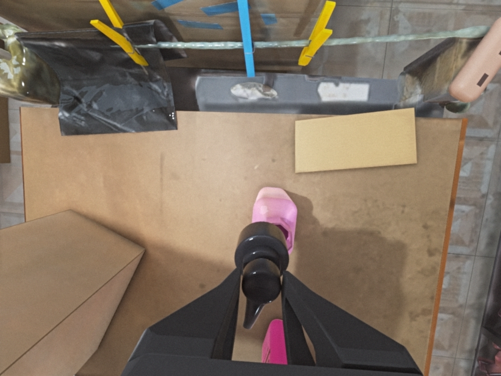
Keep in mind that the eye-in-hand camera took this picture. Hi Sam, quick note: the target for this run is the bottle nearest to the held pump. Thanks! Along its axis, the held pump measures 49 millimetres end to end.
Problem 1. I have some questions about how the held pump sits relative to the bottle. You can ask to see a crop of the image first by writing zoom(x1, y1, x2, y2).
zoom(200, 210, 310, 320)
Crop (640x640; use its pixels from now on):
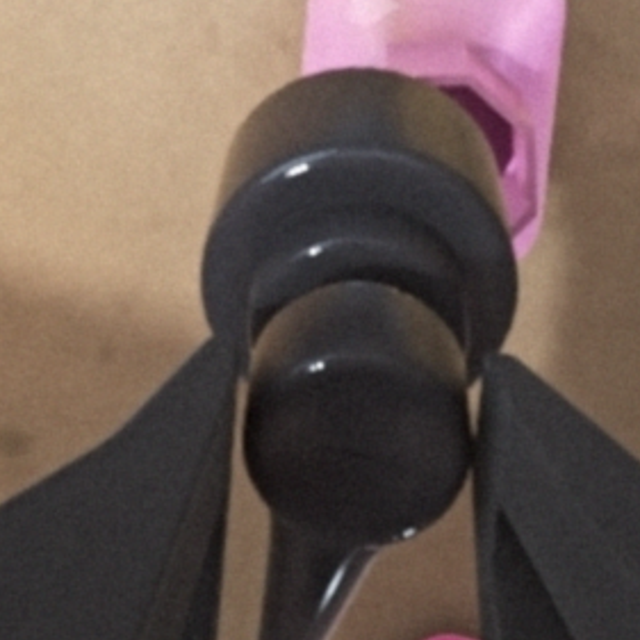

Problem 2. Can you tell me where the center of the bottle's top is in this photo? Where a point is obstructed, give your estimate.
(433, 176)

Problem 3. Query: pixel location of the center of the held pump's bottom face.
(359, 198)

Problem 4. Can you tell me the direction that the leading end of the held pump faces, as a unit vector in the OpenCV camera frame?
[0.05, -0.24, 0.97]

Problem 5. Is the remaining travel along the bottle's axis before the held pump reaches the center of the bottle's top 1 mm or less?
no

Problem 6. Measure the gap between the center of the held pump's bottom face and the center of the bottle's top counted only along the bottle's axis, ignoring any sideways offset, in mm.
13.8 mm

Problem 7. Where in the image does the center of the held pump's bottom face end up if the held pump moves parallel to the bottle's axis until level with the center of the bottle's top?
(360, 162)

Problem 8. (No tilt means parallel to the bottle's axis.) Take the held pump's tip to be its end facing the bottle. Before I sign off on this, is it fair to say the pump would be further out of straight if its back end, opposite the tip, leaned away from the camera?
Yes

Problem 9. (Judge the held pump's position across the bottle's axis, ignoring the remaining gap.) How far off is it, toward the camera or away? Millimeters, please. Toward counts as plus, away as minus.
+2.1 mm
